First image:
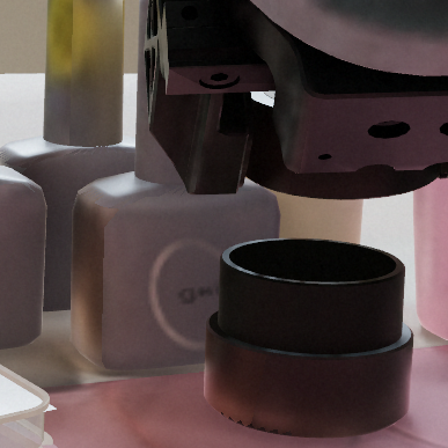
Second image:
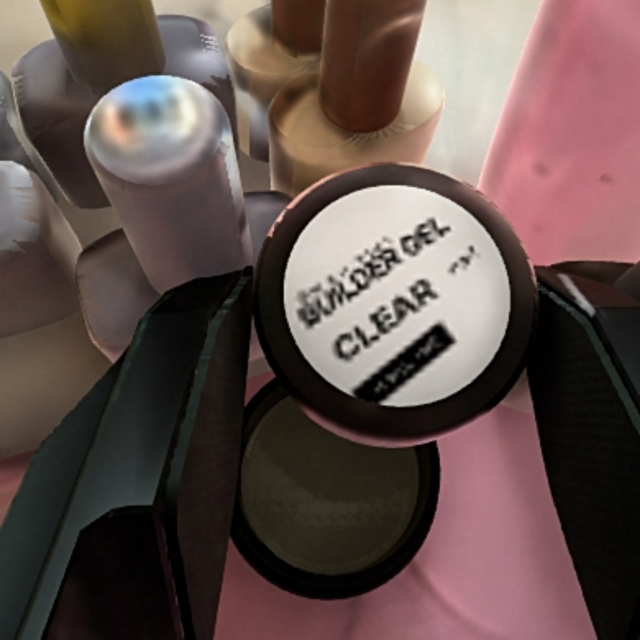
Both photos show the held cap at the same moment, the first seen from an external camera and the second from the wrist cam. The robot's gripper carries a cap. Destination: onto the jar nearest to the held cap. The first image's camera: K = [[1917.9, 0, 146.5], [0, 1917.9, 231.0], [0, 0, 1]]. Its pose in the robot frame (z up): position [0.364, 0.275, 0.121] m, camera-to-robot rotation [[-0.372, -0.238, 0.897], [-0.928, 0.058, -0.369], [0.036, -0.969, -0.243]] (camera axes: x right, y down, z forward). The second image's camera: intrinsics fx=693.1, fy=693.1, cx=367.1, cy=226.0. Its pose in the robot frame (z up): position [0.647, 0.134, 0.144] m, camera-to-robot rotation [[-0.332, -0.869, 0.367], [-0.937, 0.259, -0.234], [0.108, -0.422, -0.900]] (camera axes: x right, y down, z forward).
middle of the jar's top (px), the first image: (312, 259)
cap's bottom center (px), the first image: (340, 168)
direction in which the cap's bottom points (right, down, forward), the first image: [0.02, 0.94, 0.34]
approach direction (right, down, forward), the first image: [-0.04, 0.97, 0.24]
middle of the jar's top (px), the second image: (334, 465)
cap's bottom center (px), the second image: (389, 316)
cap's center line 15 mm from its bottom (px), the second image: (398, 291)
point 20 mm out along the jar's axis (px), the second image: (344, 448)
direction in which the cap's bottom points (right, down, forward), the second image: [-0.05, 0.33, 0.94]
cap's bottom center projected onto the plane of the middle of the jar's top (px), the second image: (379, 339)
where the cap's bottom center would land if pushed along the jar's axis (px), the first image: (336, 233)
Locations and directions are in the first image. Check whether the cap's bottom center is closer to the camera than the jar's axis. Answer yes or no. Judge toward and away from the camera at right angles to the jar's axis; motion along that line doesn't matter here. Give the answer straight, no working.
no
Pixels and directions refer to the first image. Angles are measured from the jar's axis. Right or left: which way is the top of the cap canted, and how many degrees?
Left, 3 degrees
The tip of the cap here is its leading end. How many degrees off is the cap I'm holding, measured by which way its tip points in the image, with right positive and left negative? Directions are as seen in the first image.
3°
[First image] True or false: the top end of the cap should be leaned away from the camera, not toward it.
True
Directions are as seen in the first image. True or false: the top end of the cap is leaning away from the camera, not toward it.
False
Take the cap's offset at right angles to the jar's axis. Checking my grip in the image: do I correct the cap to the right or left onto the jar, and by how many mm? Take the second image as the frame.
Left, 6.9 mm
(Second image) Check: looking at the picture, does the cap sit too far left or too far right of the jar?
Too far right
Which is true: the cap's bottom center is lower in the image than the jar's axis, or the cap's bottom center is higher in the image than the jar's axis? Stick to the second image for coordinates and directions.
higher
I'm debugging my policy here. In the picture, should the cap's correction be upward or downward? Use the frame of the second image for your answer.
Downward
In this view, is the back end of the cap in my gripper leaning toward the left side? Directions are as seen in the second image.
Yes
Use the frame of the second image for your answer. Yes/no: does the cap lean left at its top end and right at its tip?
yes
